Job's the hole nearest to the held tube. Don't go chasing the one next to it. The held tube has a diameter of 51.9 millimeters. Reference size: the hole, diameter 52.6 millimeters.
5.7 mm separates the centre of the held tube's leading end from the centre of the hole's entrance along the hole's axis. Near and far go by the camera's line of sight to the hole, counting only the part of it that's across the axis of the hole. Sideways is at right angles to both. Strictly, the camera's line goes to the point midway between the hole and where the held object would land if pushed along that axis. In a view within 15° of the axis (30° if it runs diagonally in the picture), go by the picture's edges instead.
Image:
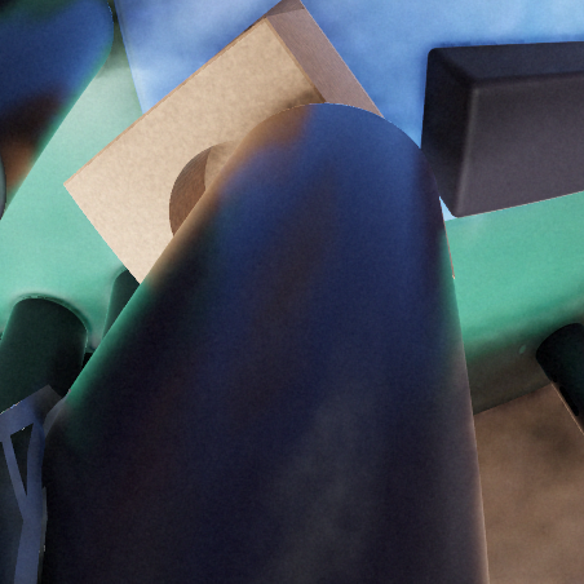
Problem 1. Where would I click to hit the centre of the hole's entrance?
(257, 232)
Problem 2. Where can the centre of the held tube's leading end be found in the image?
(329, 203)
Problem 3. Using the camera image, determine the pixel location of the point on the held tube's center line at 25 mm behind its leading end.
(315, 268)
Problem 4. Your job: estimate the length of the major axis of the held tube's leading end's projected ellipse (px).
213
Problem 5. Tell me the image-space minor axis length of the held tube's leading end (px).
181
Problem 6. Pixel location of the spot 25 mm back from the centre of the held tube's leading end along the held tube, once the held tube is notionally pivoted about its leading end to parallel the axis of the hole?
(312, 258)
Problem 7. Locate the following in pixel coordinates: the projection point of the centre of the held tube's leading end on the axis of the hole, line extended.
(251, 242)
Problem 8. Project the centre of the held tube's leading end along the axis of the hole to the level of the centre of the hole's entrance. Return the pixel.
(332, 194)
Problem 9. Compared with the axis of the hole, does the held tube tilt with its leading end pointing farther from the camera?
No
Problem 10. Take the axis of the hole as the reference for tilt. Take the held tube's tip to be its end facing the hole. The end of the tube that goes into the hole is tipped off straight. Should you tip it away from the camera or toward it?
away
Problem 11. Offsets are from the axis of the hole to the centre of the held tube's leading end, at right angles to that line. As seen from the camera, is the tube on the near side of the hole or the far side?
near
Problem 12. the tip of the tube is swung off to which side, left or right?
left
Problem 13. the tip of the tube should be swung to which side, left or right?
right
